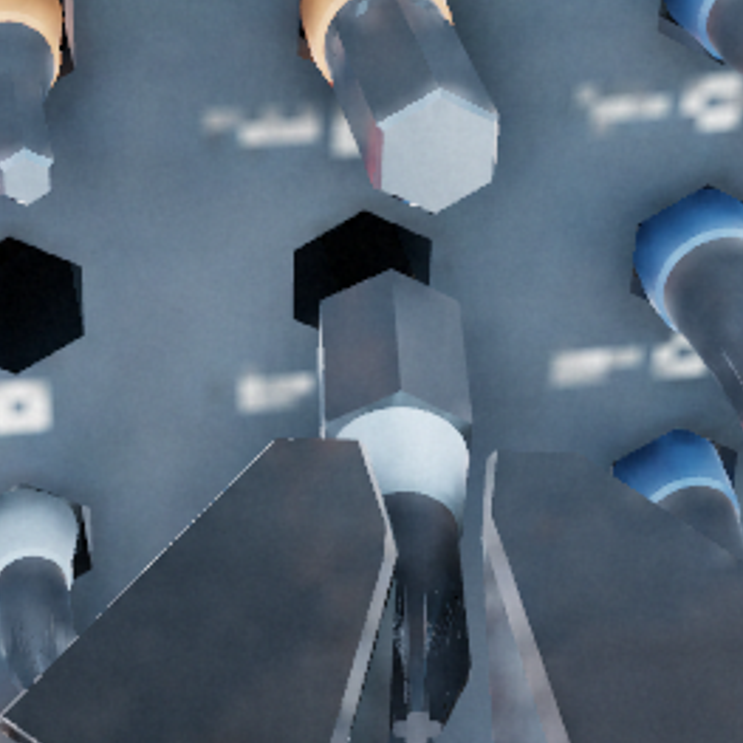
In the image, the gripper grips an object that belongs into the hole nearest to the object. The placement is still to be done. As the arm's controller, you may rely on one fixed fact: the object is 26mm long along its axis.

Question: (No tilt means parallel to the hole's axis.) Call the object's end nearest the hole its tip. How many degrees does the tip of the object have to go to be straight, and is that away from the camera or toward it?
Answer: 2.2°, away from the camera

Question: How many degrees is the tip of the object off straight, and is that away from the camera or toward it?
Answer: 2.2°, toward the camera

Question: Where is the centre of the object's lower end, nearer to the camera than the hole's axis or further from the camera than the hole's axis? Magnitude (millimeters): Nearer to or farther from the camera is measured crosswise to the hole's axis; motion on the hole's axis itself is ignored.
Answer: 5 mm nearer

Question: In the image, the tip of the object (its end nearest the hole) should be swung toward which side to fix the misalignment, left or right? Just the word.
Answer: left

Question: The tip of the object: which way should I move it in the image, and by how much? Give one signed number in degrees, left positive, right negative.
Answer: 10.0°

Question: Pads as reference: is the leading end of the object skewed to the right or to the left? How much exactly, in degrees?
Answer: 1.2° left

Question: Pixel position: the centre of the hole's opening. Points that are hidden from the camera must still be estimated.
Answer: (363, 278)

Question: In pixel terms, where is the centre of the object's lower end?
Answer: (387, 324)

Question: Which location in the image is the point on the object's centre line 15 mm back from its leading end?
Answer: (403, 542)

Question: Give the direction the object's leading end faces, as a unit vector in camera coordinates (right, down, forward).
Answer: [0.01, -0.62, 0.78]

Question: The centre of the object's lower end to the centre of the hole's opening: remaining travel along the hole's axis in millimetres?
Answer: 11 mm

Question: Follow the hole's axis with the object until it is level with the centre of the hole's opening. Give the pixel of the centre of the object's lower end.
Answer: (341, 205)

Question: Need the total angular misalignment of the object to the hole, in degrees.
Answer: 10.2
